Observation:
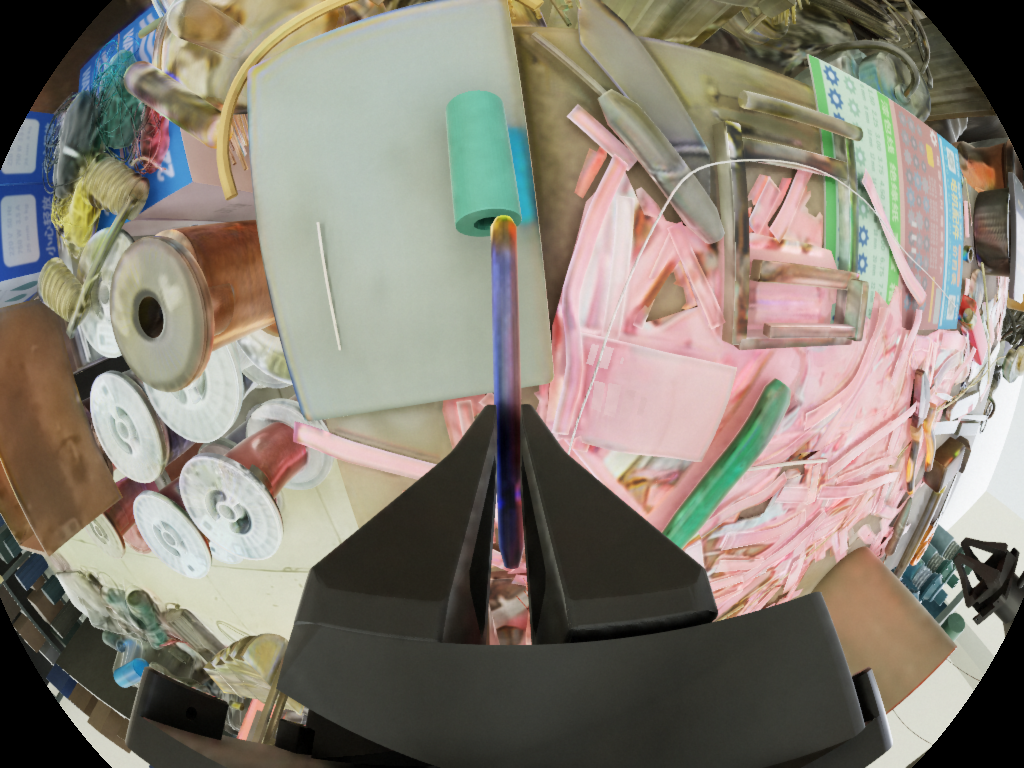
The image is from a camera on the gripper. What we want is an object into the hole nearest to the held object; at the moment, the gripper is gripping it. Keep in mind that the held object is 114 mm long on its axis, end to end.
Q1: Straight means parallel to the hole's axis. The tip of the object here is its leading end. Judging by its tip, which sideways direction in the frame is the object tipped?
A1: Right
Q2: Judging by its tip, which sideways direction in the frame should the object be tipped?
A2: Left
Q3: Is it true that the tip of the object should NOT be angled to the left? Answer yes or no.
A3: no
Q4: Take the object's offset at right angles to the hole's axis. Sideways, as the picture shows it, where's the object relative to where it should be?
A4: Too far right
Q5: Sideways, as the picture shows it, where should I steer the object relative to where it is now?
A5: Further left
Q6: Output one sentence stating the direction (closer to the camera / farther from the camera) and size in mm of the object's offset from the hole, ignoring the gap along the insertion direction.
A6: The object is 4.5 mm closer to the camera.
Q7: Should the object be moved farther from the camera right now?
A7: Yes
